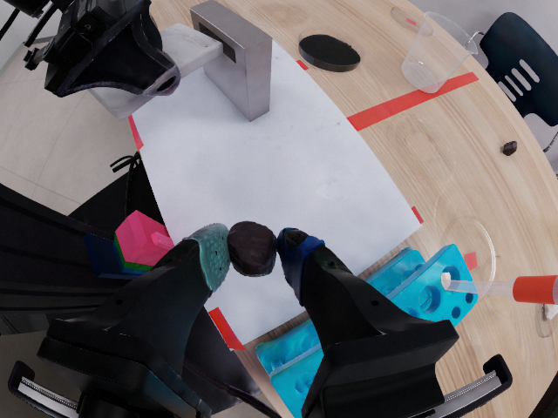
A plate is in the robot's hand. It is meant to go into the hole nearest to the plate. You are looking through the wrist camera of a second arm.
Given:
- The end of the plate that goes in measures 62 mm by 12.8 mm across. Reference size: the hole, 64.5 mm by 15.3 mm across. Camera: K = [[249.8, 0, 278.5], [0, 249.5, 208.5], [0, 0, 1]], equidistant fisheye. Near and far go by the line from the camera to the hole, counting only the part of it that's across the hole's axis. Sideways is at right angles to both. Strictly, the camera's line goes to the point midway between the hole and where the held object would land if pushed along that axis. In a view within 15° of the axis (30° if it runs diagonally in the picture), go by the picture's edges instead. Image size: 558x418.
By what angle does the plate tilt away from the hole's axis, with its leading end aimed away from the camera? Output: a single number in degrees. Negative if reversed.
17

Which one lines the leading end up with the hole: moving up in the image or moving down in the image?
down
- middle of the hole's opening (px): (215, 40)
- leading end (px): (200, 36)
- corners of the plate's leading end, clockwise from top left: (179, 21), (224, 42), (224, 54), (180, 32)
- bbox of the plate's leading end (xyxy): [179, 21, 224, 54]
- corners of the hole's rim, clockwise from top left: (198, 21), (234, 50), (236, 64), (200, 33)
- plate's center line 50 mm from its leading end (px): (153, 61)
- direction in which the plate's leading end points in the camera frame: [0.60, -0.70, 0.39]
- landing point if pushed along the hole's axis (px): (208, 33)
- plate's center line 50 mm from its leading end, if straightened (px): (149, 63)
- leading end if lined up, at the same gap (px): (207, 44)
